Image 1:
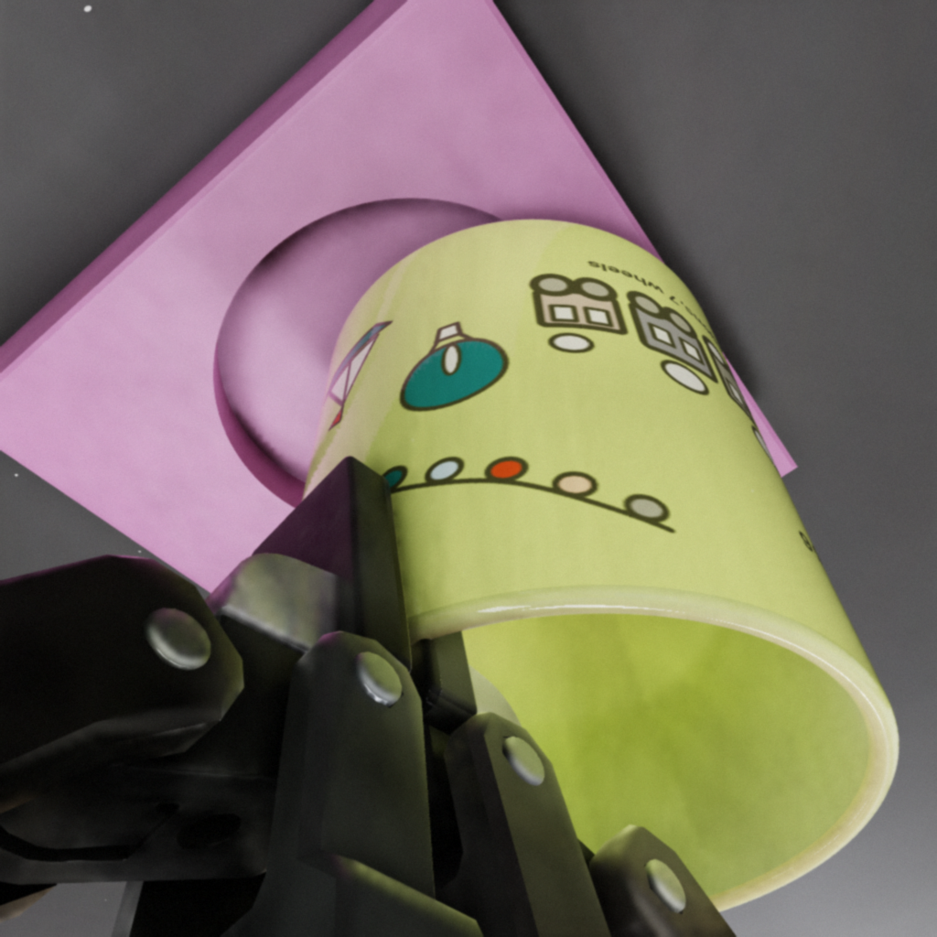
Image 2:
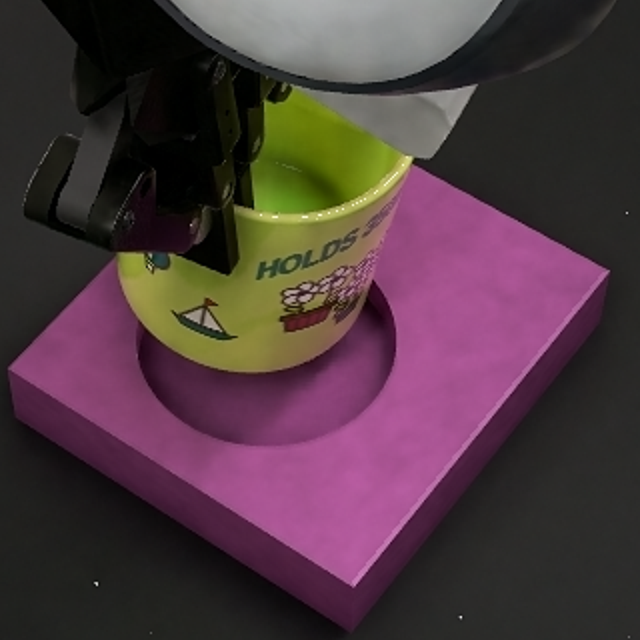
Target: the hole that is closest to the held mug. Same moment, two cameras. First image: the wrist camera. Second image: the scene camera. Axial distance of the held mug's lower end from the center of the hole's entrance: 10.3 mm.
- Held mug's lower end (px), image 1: [521, 397]
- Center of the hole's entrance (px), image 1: [409, 386]
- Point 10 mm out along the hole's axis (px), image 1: [414, 409]
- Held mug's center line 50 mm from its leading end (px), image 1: [540, 562]
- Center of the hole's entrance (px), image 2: [266, 336]
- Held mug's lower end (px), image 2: [243, 262]
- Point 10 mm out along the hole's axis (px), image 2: [266, 318]
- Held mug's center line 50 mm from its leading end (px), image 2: [261, 181]
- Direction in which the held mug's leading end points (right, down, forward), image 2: [-0.09, 0.49, 0.87]
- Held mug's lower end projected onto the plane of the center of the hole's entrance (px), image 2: [243, 281]
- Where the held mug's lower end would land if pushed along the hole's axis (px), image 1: [512, 375]
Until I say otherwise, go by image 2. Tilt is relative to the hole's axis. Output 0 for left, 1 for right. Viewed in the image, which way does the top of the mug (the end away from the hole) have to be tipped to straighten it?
0
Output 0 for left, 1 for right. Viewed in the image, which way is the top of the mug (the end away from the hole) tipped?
1
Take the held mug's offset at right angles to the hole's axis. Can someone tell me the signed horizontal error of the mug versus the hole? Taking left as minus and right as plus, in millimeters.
-7.4 mm
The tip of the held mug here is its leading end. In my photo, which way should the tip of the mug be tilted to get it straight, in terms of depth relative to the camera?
Toward the camera
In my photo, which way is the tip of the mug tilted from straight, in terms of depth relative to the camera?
Away from the camera
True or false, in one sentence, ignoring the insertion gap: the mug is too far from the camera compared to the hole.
True, it is too far from the camera.
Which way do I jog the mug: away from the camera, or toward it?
toward
